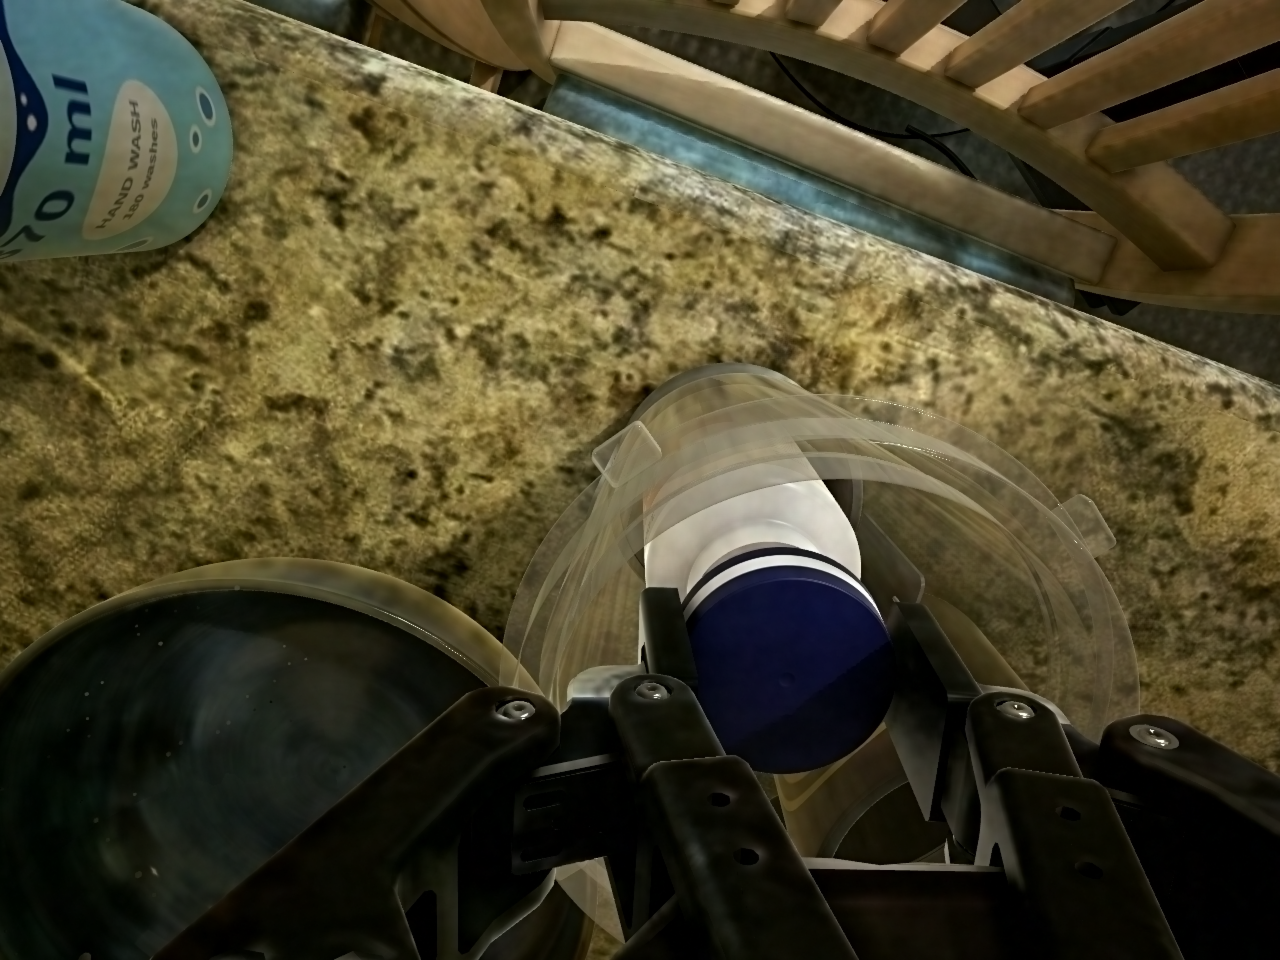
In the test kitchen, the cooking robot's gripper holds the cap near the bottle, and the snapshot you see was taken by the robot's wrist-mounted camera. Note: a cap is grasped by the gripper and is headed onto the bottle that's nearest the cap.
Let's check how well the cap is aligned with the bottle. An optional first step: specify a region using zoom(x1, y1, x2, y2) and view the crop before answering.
zoom(650, 450, 960, 760)
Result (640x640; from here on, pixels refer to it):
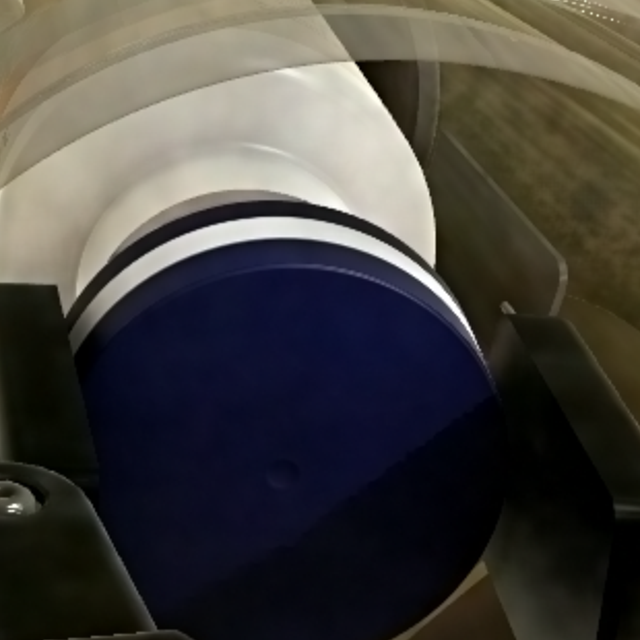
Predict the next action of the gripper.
Move the cap 1.7 mm away from the camera. Then slide it straight on.
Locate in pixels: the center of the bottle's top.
x=238, y=335
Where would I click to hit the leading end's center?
x=260, y=402
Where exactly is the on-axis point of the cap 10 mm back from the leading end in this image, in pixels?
x=276, y=455
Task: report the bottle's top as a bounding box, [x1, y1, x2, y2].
[83, 187, 395, 476]
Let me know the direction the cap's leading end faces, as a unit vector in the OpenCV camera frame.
[0.00, -0.29, 0.96]
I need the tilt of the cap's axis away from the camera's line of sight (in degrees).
28°
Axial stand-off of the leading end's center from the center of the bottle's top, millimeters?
17.9 mm
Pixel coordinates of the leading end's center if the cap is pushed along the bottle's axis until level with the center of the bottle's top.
x=233, y=321
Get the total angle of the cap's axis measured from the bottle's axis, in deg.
1°
